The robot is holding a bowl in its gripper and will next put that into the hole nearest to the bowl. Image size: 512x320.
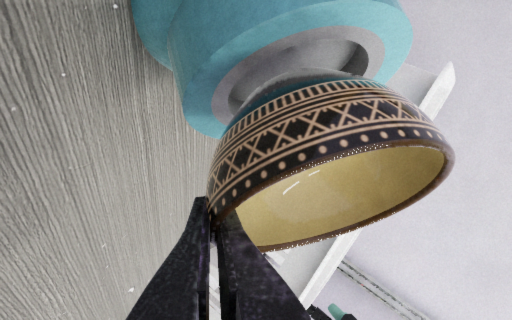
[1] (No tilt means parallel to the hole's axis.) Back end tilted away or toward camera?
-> toward
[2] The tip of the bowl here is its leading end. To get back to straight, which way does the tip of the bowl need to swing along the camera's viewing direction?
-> Toward the camera
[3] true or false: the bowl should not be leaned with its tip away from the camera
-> true
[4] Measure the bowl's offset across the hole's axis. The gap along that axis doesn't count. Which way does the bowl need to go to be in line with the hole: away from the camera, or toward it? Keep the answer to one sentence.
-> It needs to go away from the camera.
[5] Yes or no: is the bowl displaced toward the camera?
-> Yes
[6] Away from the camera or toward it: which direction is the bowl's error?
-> Toward the camera.
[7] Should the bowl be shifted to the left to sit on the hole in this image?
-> No
